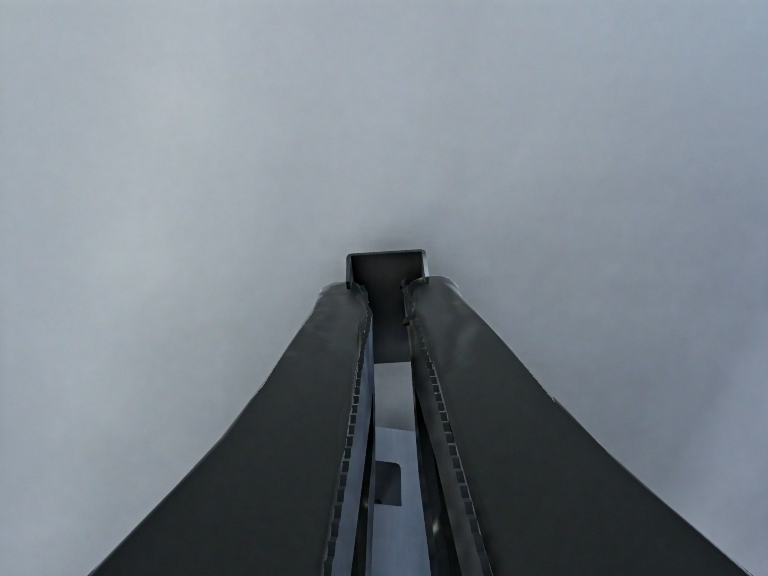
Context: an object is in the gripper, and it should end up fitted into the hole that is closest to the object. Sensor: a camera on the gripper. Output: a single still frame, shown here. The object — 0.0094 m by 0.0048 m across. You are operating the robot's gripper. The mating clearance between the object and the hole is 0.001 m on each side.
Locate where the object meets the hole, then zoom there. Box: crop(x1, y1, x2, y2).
crop(160, 120, 560, 520)
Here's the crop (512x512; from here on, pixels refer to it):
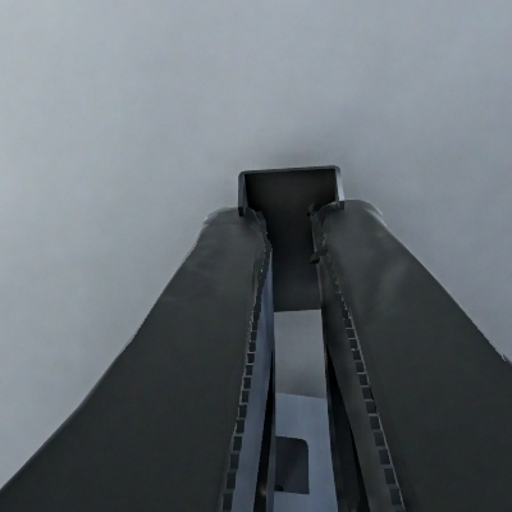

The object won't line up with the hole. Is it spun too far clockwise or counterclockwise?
It's spun 2° too far counterclockwise.

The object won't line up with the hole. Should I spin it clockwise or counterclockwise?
Spin it 2° clockwise.

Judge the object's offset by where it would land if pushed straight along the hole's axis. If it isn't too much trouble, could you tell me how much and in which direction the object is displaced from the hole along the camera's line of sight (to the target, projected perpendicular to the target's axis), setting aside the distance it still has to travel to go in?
9.1 mm away from the camera

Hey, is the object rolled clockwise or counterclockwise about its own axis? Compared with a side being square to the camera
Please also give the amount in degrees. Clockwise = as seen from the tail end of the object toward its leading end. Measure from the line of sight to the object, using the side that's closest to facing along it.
Clockwise, 1°

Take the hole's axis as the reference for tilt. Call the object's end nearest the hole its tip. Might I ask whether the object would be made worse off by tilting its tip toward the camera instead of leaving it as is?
No

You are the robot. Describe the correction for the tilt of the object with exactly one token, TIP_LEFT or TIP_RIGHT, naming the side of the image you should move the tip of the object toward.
TIP_LEFT

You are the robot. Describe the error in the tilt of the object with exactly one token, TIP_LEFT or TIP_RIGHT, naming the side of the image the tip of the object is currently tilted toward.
TIP_RIGHT

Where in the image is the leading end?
(299, 325)

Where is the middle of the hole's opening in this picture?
(261, 460)

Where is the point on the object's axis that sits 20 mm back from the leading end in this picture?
(290, 193)

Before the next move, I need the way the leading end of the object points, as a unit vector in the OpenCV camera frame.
[0.05, 0.71, 0.70]

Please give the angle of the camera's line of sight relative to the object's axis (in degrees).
37°

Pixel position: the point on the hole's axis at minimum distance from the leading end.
(289, 396)

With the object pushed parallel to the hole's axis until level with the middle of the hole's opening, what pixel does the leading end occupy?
(272, 392)

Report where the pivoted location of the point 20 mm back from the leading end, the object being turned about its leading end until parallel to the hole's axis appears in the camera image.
(352, 196)
